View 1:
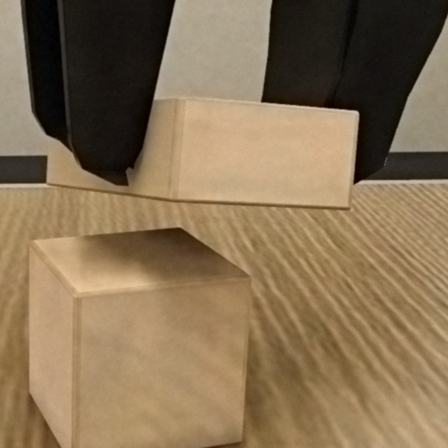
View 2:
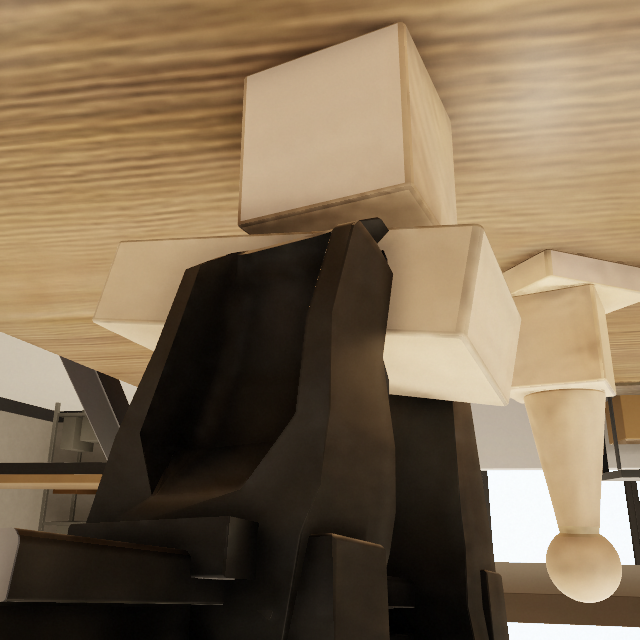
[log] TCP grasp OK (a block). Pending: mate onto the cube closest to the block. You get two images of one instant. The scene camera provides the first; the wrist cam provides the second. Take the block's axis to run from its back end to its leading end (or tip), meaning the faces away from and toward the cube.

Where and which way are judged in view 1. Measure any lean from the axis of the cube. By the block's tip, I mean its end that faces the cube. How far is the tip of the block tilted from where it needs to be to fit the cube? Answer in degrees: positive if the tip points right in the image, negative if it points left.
-3°
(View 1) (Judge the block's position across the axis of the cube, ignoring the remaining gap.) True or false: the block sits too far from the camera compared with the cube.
True
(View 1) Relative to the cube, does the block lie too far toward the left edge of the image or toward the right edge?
It lies too far toward the right edge.
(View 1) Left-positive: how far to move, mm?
7 mm
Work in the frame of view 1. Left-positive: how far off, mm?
-7 mm
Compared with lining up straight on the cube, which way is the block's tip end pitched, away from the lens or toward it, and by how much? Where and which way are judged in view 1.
Toward the lens, 12°
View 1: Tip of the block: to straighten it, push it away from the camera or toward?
Away
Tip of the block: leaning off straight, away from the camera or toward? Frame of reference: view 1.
Toward
